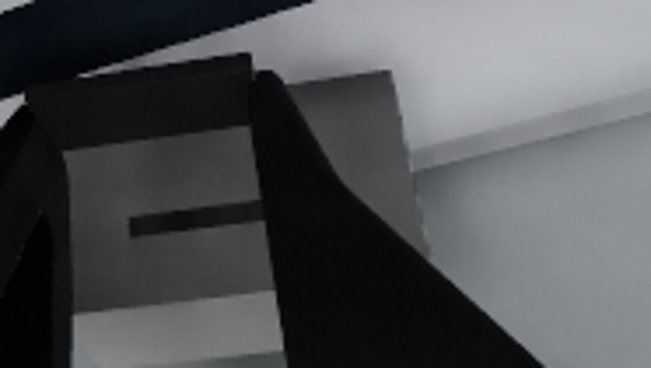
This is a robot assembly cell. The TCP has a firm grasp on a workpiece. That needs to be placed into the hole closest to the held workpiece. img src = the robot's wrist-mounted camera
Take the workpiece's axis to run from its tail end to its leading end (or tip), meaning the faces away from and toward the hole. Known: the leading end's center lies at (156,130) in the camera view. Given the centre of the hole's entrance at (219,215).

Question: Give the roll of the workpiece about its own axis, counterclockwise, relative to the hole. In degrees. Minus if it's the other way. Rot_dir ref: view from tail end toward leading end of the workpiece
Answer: -1

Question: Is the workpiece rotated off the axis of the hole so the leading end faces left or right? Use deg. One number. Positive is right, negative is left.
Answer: 1

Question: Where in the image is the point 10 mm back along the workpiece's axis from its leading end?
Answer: (143,96)

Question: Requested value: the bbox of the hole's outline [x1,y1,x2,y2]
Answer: [127, 193, 315, 238]

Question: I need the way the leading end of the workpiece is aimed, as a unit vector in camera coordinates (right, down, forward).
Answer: [0.23, 0.46, 0.86]

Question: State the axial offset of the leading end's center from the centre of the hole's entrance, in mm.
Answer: 32

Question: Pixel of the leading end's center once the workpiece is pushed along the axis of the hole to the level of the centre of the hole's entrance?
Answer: (185,216)

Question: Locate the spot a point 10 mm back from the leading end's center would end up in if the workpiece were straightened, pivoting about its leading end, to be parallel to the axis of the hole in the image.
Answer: (144,96)
